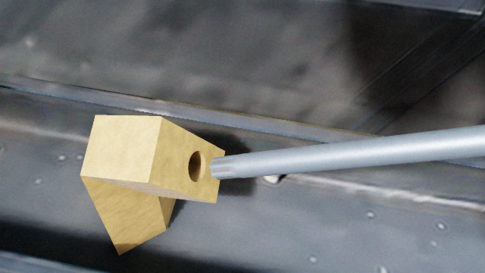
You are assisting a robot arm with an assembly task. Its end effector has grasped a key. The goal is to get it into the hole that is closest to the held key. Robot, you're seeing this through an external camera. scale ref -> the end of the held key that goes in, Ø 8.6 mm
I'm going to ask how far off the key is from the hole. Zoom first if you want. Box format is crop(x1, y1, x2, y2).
crop(170, 110, 280, 220)
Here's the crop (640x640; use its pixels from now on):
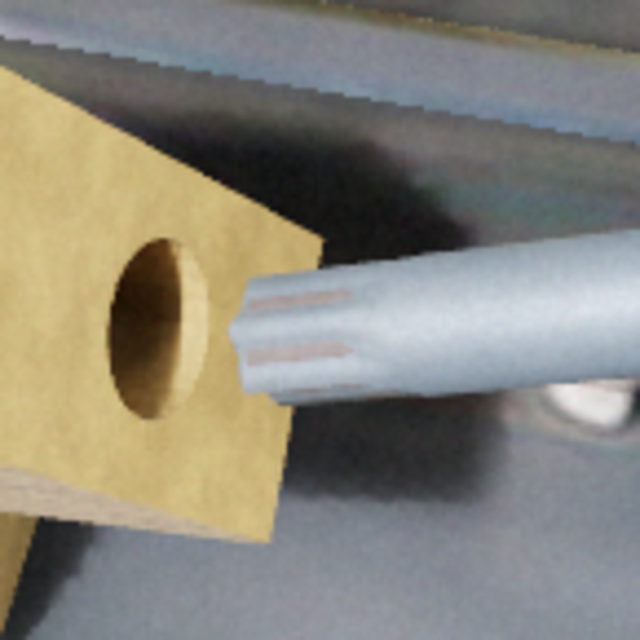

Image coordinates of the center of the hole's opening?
(159,329)

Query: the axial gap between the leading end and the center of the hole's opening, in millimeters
7.2

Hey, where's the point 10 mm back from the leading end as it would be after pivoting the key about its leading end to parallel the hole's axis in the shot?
(397,354)

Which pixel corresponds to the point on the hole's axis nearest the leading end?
(255,337)

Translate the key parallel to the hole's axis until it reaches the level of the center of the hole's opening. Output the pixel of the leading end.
(162,335)

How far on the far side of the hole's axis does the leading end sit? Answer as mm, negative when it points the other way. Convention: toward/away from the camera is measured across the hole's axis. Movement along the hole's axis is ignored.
0.5

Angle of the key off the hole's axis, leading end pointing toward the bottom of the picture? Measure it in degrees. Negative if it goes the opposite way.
8.9

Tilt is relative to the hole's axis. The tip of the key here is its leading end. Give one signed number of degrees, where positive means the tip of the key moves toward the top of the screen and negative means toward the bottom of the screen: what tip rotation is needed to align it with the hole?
8.9

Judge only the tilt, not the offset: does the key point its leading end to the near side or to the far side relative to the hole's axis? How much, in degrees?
1.6° to the far side
